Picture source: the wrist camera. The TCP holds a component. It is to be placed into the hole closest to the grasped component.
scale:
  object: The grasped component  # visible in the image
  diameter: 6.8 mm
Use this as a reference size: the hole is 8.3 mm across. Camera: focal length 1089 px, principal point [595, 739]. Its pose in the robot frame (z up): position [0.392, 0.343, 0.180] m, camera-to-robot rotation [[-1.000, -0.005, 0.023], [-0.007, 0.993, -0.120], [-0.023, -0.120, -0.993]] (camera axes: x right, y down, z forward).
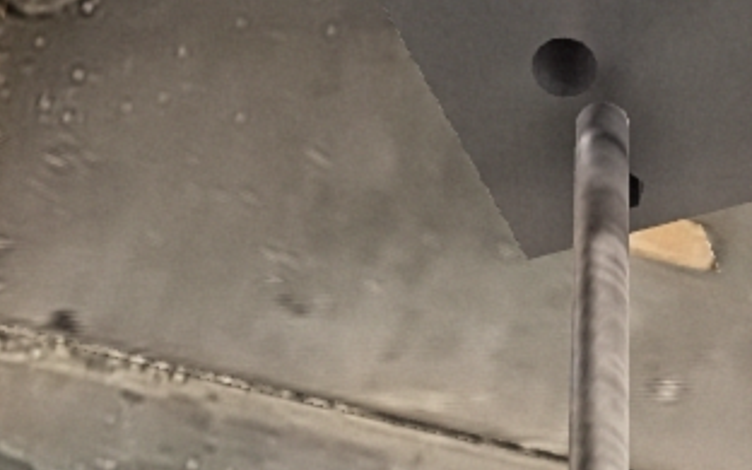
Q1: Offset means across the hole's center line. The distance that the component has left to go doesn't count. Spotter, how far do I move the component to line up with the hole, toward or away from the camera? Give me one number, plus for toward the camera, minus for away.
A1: +4.6 mm

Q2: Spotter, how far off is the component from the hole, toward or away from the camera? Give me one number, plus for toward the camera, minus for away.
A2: -4.6 mm

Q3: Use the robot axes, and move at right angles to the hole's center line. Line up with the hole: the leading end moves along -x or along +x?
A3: +x

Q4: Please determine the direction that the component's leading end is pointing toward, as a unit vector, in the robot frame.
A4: [0.00, -0.97, -0.22]

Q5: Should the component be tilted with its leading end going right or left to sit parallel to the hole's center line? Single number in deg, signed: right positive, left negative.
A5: -0.1

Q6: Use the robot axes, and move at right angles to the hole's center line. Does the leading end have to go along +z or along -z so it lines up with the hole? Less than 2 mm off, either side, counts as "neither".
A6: +z

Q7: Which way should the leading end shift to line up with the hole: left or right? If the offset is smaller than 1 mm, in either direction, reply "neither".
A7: Left

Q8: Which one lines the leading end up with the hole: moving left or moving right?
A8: Left

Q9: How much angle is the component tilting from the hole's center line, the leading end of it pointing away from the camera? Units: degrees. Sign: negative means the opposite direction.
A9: 1.5

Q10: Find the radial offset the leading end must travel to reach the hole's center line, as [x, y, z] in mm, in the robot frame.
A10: [4.7, -1.0, 4.8]
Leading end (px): [602, 125]
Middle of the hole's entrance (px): [564, 68]
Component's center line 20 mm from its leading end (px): [600, 248]
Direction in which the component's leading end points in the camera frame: [0.01, -0.94, 0.34]
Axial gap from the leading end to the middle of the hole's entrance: 3.9 mm
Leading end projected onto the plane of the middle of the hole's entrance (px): [602, 101]
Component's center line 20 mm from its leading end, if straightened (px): [601, 252]
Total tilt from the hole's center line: 1.5°
